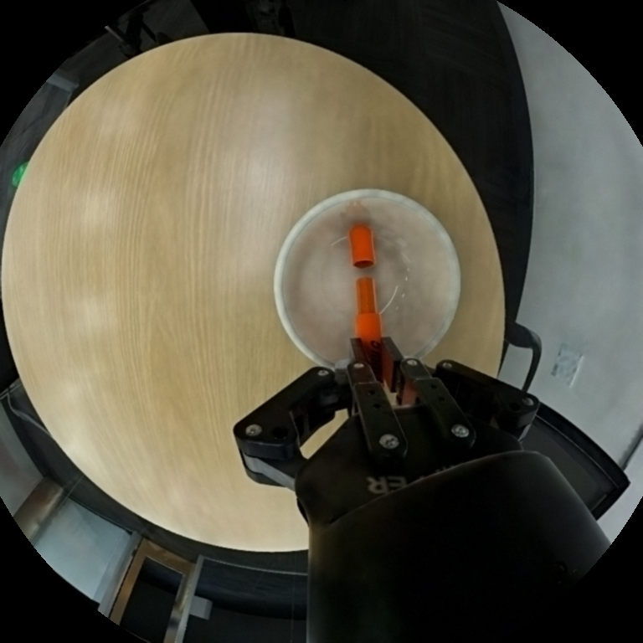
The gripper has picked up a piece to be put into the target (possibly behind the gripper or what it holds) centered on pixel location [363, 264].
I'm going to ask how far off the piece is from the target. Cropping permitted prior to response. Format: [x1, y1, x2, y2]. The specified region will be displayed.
[320, 240, 420, 340]
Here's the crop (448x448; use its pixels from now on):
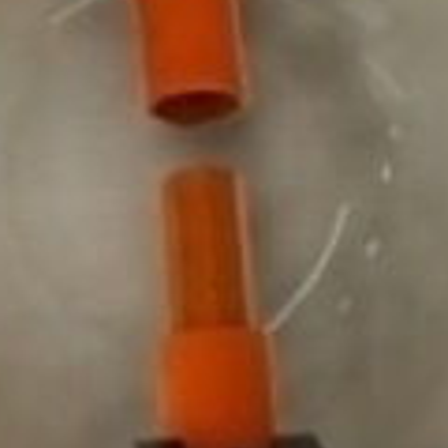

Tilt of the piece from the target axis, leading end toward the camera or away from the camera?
Away

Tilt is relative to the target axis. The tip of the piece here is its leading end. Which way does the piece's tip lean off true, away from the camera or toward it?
Away

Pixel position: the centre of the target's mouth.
(196, 107)

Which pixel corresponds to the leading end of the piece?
(202, 182)

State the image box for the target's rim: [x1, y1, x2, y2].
[152, 90, 240, 123]

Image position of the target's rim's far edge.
(198, 123)

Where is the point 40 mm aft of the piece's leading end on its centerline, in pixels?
(219, 424)

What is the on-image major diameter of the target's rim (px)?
88 px

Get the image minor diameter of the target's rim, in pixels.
33 px

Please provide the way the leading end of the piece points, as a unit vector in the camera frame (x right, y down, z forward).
[-0.02, -0.97, 0.24]

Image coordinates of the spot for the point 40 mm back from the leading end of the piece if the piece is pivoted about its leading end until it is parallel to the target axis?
(222, 427)
